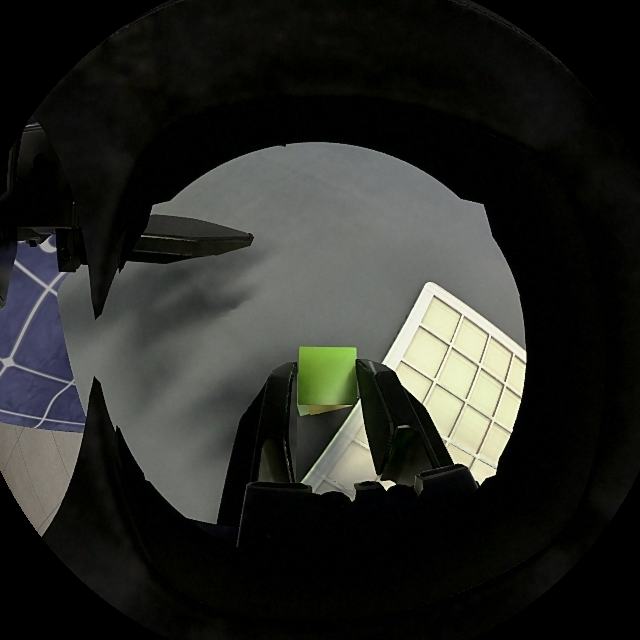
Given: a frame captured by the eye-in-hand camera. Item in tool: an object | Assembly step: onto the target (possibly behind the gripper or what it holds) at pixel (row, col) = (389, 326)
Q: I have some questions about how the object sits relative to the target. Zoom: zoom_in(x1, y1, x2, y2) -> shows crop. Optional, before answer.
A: zoom_in(270, 340, 370, 440)
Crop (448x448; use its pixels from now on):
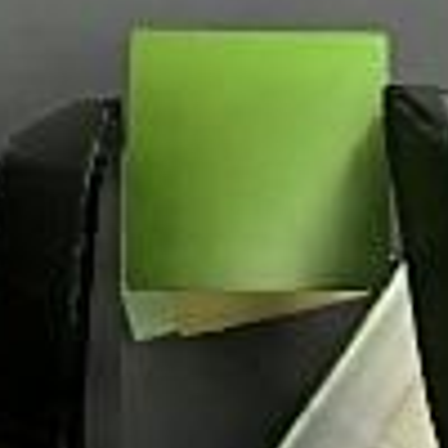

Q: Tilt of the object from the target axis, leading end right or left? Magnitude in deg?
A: Can't tell exactly from this view: probably between 16.0° left and 28.0° right. A closer look or another angle would help.

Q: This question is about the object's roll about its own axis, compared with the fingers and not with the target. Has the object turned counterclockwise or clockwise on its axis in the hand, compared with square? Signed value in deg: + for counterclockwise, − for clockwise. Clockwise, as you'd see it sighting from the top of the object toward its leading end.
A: -1.2

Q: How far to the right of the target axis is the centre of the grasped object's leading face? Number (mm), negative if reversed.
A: -1.7

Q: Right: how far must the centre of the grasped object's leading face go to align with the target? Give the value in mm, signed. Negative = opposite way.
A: 1.7

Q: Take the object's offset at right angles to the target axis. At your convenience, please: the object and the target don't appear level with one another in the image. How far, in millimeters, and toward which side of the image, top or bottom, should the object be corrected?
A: Toward the bottom, 2.4 mm

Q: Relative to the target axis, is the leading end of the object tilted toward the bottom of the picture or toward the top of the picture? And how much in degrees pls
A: Unclear from this view: probably between 20.0° up and 24.0° down. I'd look again from closer, or from another side.

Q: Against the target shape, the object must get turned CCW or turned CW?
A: CCW

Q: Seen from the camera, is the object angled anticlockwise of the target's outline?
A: No

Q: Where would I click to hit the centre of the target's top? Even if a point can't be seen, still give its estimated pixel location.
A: [254, 221]

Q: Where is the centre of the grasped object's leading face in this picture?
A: [257, 163]

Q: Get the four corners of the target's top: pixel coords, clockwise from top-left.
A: [137, 146], [327, 106], [374, 294], [178, 338]

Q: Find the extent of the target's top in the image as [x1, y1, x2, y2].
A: [137, 106, 374, 338]

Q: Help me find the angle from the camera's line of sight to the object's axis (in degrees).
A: 7.9

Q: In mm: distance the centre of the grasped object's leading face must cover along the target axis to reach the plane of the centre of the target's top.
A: Can't tell exactly when looking along the axis: probably 23 to 39 mm. A look from the side would settle it.

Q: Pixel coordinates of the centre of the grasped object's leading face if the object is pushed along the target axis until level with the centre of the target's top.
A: [242, 204]
